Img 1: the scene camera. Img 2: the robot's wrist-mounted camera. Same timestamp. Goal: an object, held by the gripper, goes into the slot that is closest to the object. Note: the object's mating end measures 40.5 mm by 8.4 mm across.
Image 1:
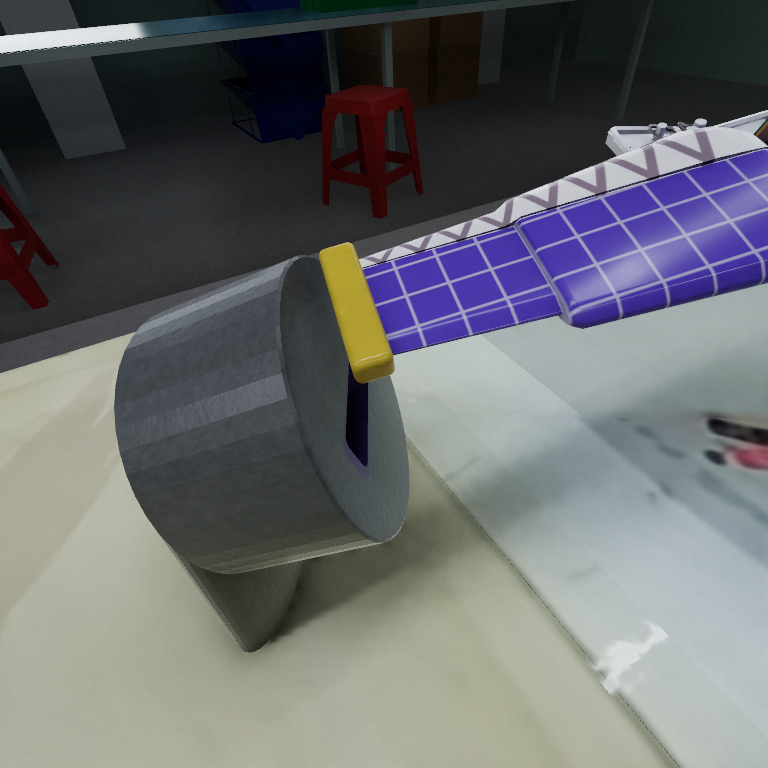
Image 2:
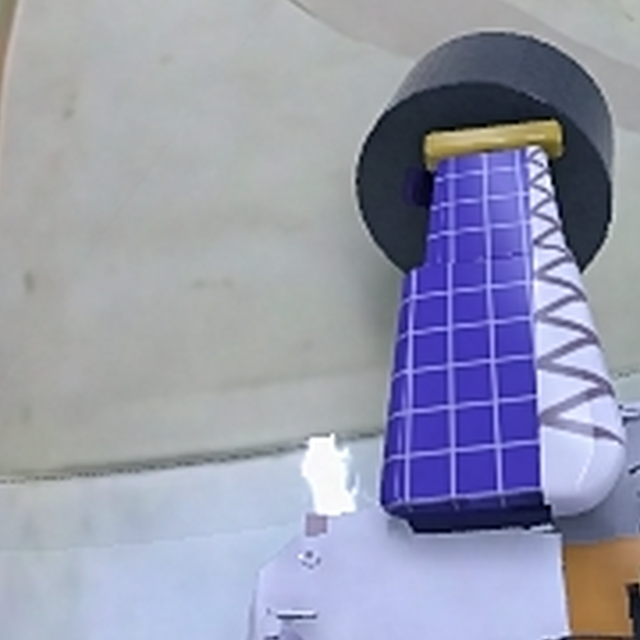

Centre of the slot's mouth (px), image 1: (358, 393)
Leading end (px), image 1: (335, 314)
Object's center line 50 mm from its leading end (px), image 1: (523, 257)
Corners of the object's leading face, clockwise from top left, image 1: (316, 248), (323, 270), (357, 388), (351, 370)
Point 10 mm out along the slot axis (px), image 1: (389, 383)
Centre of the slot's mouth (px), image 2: (481, 202)
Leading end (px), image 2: (492, 135)
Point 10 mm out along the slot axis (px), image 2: (476, 218)
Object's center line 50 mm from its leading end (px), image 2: (500, 261)
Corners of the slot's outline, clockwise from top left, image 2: (415, 169), (554, 199), (545, 234), (410, 203)
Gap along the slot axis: 7.4 mm
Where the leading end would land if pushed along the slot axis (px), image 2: (496, 124)
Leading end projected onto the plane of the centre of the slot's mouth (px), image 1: (309, 323)

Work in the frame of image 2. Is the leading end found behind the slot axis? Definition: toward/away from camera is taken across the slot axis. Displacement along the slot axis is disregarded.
No

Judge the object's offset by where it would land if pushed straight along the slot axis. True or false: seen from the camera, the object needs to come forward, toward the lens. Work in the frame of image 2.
False

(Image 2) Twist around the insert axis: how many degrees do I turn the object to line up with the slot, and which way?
15°, clockwise

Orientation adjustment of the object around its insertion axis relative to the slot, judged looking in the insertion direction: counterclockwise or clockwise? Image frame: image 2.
clockwise

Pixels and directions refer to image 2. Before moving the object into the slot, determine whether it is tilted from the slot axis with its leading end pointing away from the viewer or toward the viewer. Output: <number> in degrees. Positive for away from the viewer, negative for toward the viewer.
-11

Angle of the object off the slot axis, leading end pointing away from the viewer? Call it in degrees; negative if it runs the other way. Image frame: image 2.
-11

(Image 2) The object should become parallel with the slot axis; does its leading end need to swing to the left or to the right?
Right

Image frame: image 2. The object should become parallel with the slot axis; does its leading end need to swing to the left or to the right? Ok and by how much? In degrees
Right, 14 degrees

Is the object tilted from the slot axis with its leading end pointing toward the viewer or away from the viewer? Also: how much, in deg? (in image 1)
Toward, 17 degrees

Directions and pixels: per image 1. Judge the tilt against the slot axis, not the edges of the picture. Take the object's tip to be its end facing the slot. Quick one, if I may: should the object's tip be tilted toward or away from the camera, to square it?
Away
